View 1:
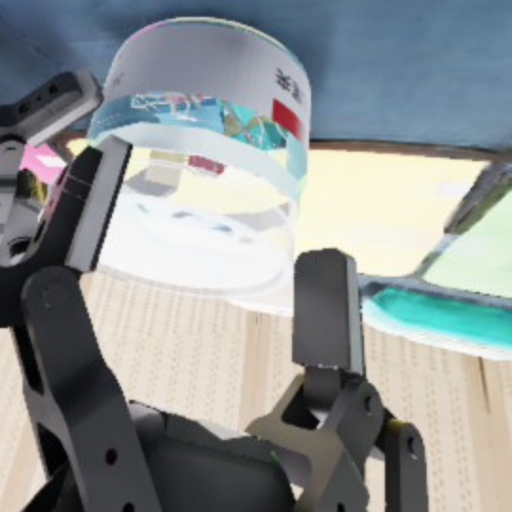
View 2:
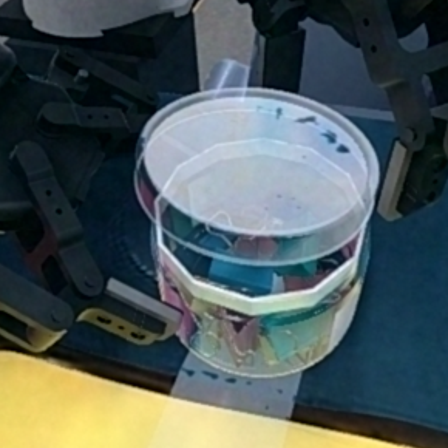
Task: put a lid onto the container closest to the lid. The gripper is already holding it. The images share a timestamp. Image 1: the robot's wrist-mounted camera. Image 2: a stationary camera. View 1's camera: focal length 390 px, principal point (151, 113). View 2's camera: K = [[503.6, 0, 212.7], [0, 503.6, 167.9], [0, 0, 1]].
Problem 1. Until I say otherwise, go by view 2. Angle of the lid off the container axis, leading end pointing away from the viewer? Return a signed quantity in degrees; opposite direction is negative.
-6

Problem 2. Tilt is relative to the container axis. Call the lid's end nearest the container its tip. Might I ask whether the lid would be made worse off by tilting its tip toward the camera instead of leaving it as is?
Yes

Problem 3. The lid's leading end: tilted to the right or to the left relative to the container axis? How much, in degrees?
left, 5°

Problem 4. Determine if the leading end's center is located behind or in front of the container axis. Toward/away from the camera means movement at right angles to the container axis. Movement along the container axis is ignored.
behind

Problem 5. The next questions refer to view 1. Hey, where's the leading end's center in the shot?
(165, 224)

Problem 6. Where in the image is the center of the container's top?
(185, 198)

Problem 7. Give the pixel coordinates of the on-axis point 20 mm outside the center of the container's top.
(176, 242)

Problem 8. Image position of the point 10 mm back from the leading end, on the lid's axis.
(161, 248)

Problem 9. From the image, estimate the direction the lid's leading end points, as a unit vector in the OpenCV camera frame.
[0.20, -0.77, 0.61]

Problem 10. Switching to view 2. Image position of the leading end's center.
(253, 173)

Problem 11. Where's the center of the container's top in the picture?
(259, 207)

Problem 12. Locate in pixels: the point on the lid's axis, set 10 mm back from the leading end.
(255, 155)

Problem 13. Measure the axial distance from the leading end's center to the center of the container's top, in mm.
14.9 mm

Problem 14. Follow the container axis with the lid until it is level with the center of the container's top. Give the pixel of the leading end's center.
(253, 196)

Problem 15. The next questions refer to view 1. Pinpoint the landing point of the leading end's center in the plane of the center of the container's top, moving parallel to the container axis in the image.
(173, 192)

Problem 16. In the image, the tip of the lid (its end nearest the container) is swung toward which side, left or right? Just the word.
left
